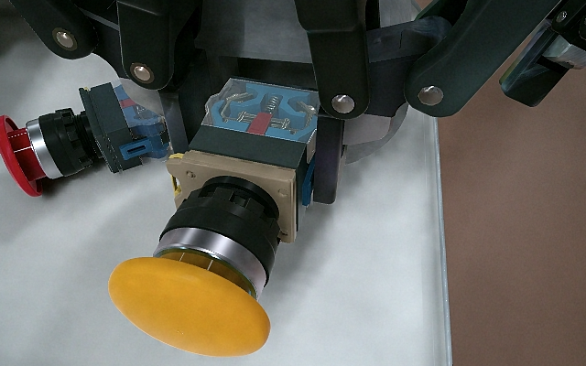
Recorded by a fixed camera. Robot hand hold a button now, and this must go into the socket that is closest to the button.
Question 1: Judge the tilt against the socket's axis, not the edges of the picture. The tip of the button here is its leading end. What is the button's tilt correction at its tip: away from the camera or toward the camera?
The tip needs 7° toward the camera.
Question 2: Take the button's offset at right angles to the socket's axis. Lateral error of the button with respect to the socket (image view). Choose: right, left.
Right
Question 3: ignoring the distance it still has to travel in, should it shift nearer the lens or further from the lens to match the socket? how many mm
nearer the lens, 3.0 mm
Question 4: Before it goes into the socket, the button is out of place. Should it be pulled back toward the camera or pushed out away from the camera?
Pulled back
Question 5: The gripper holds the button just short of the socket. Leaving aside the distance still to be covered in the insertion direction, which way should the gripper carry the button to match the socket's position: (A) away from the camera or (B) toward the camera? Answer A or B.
B
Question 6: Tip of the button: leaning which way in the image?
Right
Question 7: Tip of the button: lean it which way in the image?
Left
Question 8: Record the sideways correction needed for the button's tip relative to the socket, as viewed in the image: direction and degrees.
Left, 8°
